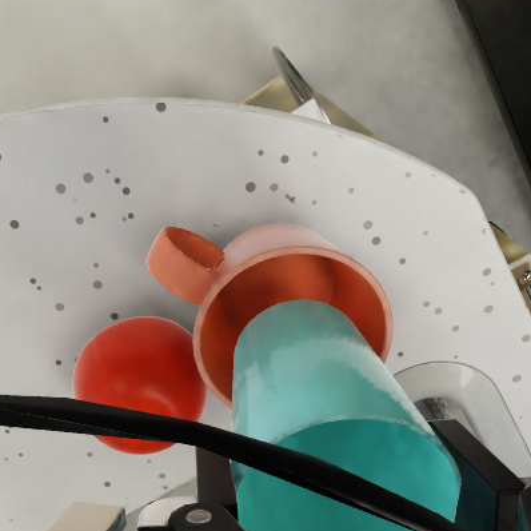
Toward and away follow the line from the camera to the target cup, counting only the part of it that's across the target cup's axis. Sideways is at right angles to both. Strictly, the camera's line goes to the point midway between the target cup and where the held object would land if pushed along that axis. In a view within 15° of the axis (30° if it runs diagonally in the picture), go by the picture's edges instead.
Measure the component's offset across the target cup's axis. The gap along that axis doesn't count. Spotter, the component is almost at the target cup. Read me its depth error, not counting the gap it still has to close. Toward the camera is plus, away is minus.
-4 mm
